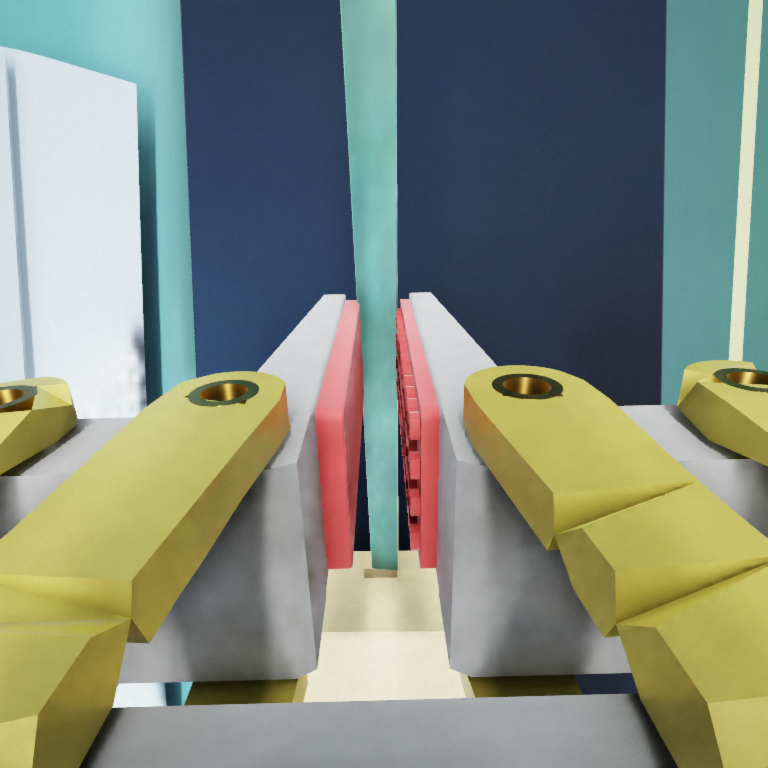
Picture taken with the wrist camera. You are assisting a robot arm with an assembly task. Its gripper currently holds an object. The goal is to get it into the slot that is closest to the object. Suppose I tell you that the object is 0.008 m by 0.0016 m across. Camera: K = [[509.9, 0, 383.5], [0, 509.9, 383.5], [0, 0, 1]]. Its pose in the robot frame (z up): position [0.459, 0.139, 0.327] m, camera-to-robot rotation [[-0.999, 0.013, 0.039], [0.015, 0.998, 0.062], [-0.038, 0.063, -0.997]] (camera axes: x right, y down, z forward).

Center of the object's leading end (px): [385, 567]
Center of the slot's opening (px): [380, 573]
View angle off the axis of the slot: 48°
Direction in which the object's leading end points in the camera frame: [0.02, 0.80, 0.60]
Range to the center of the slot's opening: 16.8 cm
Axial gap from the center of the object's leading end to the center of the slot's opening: 3 mm
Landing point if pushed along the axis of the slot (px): [385, 574]

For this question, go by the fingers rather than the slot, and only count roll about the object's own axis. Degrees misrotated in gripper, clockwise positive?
+8°

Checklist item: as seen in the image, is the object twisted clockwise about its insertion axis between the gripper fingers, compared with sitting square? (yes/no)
Yes

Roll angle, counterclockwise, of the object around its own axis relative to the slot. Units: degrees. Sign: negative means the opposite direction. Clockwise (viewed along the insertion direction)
-6

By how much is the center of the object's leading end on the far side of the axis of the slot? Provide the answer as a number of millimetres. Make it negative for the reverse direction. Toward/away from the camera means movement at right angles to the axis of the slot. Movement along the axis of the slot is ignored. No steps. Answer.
-1

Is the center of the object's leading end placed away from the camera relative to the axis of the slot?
No

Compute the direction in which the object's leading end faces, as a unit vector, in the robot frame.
[0.02, 0.84, -0.54]

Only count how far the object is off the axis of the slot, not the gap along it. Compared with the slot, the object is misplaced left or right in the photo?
Right

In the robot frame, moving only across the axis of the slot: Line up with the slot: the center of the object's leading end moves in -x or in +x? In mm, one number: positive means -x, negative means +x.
-2

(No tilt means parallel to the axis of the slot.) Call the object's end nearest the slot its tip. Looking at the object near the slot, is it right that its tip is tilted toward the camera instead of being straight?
No

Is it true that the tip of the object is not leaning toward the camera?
Yes

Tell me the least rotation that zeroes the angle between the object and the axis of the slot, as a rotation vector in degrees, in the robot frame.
[15, 0, 1]
